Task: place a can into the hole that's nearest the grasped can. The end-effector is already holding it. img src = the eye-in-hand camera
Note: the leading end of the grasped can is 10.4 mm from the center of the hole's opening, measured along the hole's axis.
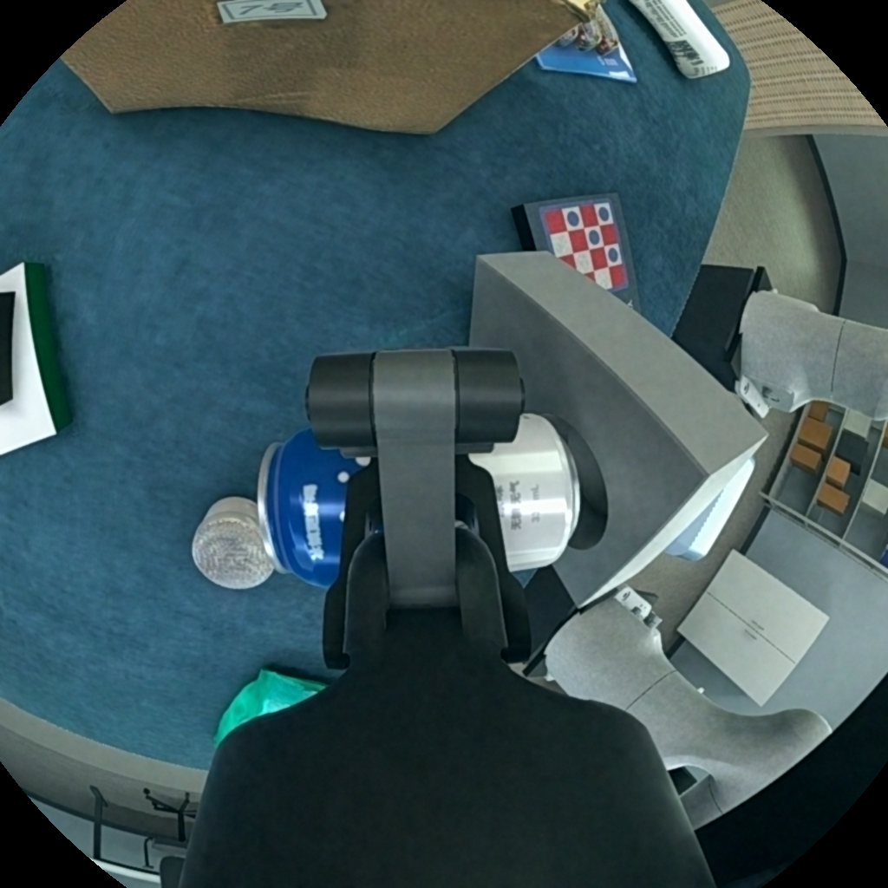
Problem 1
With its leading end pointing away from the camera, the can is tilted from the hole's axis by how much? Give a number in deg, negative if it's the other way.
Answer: -5

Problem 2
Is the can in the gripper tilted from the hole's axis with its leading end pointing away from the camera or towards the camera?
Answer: Towards

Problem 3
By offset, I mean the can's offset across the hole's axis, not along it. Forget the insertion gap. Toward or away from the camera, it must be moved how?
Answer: Away from the camera

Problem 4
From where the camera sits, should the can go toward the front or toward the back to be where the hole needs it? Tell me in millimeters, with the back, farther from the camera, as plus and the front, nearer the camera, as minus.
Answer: +11.3 mm

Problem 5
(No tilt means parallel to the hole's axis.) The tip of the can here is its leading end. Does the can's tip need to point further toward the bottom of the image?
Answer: No
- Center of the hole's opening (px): (559, 483)
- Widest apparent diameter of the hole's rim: 143 px
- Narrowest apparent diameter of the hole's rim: 74 px
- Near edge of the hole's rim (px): (599, 467)
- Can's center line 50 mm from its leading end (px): (438, 498)
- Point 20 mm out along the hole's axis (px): (524, 498)
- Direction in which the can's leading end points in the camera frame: [0.99, -0.06, 0.14]
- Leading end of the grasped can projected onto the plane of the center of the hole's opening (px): (572, 480)
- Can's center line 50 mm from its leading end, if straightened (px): (447, 528)
